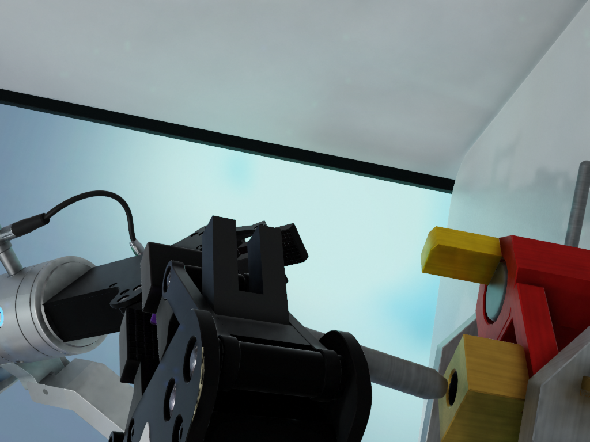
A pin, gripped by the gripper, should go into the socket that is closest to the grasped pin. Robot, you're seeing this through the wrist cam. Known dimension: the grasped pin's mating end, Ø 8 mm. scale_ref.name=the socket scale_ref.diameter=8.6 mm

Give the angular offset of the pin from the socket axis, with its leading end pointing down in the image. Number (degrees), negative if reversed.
6

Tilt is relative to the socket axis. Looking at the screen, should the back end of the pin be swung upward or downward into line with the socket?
downward

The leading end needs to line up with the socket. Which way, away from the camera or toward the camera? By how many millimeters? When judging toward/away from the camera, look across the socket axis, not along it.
Away, 4.2 mm

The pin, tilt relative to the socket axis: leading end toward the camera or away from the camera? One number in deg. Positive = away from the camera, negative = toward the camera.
9

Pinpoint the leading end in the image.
(443, 388)

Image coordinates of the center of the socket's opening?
(452, 388)

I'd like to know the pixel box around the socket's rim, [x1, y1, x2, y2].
[447, 371, 457, 405]

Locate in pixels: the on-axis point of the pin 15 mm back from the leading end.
(390, 371)

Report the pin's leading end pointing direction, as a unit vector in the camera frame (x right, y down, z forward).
[0.94, 0.33, 0.13]

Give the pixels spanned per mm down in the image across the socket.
3.9

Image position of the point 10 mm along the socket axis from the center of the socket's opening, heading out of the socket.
(414, 381)

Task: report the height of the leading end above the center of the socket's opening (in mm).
3.2 mm

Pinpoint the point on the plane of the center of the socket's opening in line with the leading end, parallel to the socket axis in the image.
(456, 391)
